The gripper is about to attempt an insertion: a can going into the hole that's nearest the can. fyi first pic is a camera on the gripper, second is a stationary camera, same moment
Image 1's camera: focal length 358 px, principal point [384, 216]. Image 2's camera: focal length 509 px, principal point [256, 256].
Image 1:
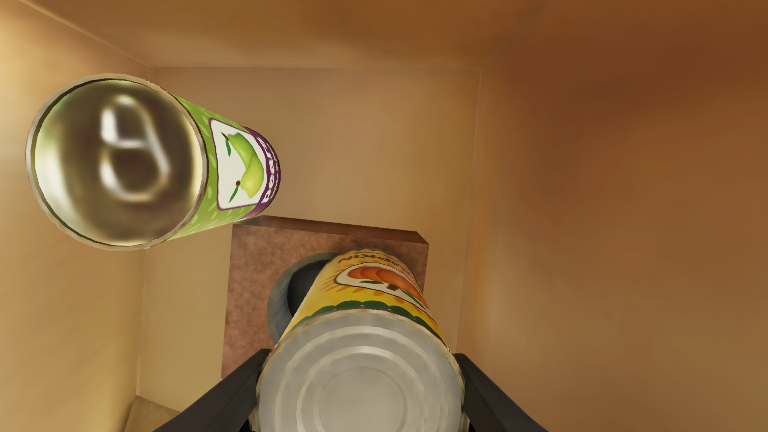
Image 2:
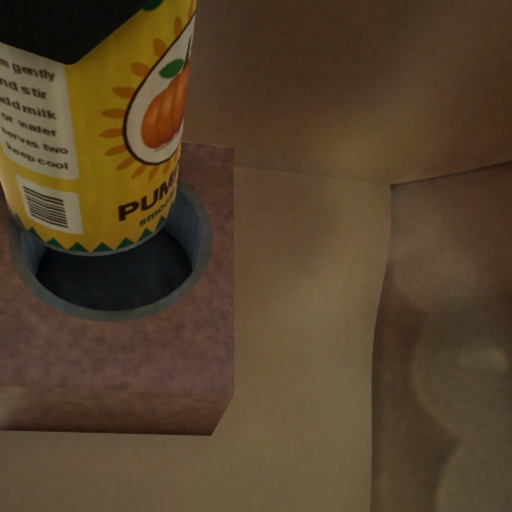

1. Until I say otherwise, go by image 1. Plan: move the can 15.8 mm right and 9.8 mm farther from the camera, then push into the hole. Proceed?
No. That move goes the wrong way. Shift the can 15.8 mm left and 9.8 mm farther from the camera. Then push it straight in.
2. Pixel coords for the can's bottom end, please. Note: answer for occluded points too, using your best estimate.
[365, 301]
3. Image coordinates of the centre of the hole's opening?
[330, 314]
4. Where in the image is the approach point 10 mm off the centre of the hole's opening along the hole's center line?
[328, 322]
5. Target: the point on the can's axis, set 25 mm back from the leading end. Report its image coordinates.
[364, 320]
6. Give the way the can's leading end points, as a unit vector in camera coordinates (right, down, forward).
[-0.04, -0.08, 1.00]
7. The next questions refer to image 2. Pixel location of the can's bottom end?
[94, 187]
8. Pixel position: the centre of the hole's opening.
[115, 232]
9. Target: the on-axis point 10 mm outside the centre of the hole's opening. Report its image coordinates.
[114, 213]
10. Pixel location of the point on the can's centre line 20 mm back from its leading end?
[90, 145]
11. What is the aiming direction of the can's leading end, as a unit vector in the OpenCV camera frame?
[-0.20, 0.52, 0.83]
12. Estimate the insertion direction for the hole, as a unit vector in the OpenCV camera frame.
[-0.21, 0.53, 0.82]
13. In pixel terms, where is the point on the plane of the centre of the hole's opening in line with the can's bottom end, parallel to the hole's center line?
[94, 189]
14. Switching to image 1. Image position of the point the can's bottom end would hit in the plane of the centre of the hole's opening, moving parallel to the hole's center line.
[365, 301]
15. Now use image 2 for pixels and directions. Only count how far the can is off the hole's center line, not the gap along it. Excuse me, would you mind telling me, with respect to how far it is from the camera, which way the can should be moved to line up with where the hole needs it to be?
Nearer the camera
